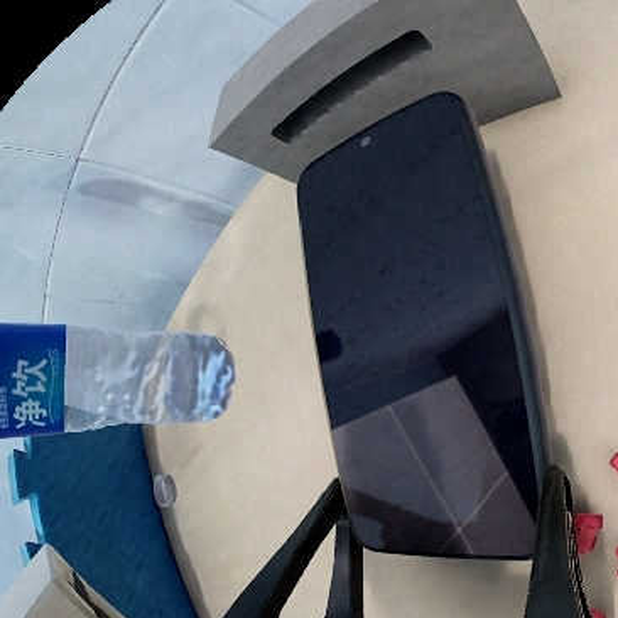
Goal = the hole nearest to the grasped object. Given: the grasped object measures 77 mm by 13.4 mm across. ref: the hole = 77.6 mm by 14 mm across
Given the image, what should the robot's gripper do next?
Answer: Swing the grasped object's rear end 7° toward the camera, pivoting on its leading end. Shift the grasped object 10 mm left and 9 mm toward the camera. Then guide it straight in.

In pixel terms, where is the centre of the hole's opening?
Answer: (343, 88)

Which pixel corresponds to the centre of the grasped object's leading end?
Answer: (373, 132)

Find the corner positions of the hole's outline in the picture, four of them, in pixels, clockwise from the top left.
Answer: (267, 133), (416, 27), (436, 49), (291, 145)

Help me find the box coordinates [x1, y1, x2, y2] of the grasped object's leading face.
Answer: [300, 86, 458, 175]

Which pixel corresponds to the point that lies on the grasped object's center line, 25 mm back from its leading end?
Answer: (381, 180)

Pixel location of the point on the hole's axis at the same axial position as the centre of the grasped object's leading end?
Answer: (346, 119)

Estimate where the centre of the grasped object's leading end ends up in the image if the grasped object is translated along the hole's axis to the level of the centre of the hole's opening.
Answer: (369, 101)

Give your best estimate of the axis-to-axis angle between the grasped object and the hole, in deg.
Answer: 7
